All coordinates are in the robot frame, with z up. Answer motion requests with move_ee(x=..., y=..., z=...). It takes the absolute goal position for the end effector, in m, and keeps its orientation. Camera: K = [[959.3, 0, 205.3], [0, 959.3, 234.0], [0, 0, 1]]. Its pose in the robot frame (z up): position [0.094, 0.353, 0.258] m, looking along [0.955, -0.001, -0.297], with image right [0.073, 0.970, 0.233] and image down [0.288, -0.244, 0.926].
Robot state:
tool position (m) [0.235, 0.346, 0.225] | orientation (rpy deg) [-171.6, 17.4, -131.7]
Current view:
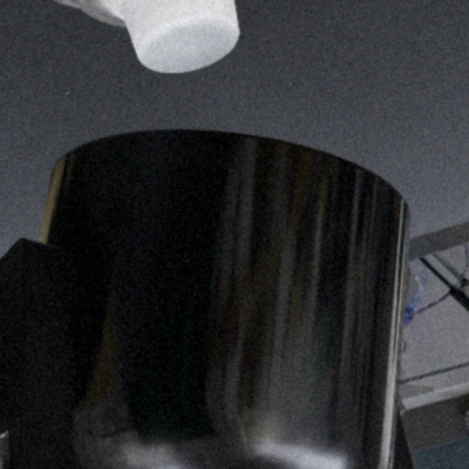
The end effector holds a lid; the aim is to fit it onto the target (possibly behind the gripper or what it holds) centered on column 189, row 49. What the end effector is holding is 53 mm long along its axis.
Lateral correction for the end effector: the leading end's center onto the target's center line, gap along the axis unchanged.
move_ee(x=0.235, y=0.346, z=0.225)

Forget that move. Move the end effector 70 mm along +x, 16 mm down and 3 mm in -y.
move_ee(x=0.305, y=0.343, z=0.209)
